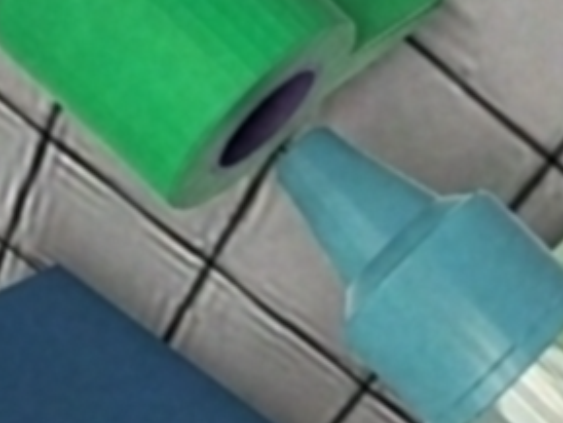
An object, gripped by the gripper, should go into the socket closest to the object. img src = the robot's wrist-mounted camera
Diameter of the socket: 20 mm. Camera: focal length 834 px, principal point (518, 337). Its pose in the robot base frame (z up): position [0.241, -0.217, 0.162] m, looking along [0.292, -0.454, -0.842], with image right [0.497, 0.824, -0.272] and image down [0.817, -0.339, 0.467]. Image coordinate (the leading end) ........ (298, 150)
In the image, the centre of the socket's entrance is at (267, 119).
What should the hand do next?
Tilt the object's back end 3 deg farther from the camera, pivoting on its leading end. Shift the object 4.1 mm closer to the camera. Then slide it straight in.
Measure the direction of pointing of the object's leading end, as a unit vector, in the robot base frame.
[-0.95, -0.30, -0.06]
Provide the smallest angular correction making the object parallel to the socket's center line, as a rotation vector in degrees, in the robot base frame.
[-1, 3, -1]
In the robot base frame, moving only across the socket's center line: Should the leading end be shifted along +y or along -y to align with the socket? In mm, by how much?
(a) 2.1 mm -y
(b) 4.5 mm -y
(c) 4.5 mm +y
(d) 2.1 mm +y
d
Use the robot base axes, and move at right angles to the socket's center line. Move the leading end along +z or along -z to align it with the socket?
+z
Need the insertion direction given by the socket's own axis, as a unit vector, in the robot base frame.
[-0.96, -0.28, 0.00]
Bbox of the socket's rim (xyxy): [219, 70, 314, 167]
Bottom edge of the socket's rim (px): (221, 167)
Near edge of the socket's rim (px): (255, 107)
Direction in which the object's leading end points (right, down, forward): [-0.71, -0.70, -0.09]
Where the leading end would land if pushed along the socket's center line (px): (272, 124)
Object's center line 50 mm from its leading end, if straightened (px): (525, 368)
